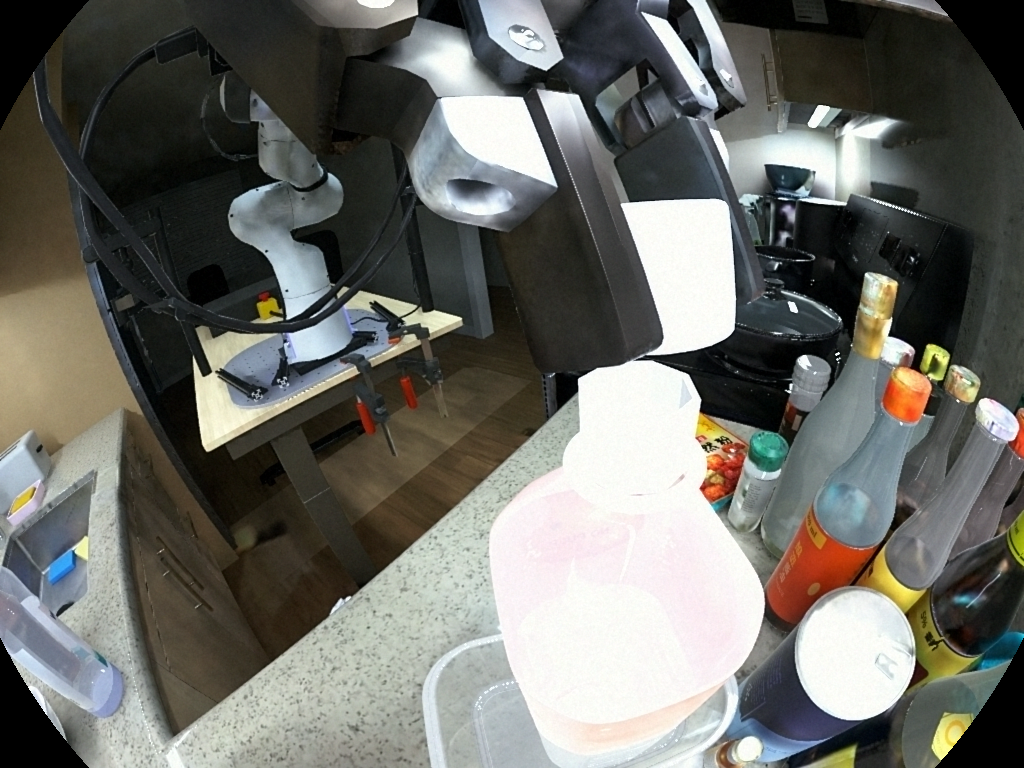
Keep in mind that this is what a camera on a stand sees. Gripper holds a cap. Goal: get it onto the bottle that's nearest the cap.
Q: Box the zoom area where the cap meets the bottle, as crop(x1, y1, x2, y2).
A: crop(470, 130, 870, 530)
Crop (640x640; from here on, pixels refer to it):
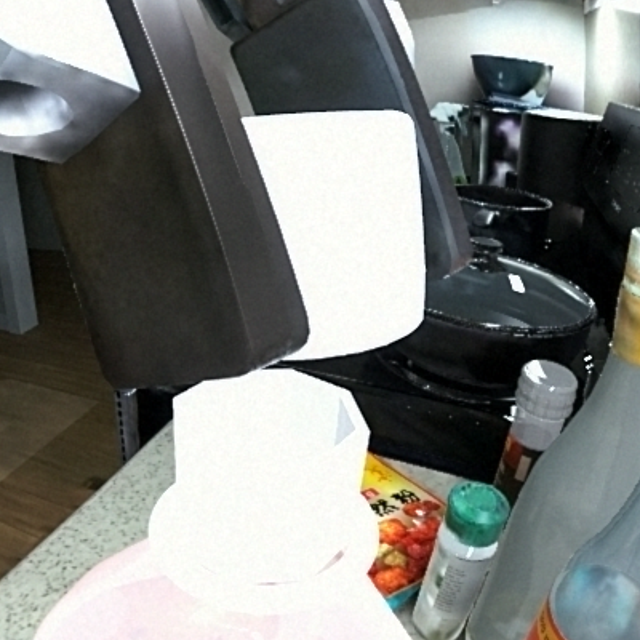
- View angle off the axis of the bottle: 59°
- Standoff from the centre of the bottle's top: 14.0 mm
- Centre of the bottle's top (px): (268, 414)
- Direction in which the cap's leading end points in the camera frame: [0.15, 0.90, 0.40]
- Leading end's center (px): (285, 312)
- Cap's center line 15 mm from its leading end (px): (277, 180)
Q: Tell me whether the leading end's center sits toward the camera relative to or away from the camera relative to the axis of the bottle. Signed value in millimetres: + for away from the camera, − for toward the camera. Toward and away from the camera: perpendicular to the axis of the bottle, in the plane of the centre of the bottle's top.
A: -0.8
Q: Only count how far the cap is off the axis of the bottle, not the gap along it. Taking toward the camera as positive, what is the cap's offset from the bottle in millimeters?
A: 0.8 mm
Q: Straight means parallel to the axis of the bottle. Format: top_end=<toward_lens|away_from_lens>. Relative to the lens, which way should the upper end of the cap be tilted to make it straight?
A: top_end=toward_lens
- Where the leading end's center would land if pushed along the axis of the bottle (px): (280, 418)
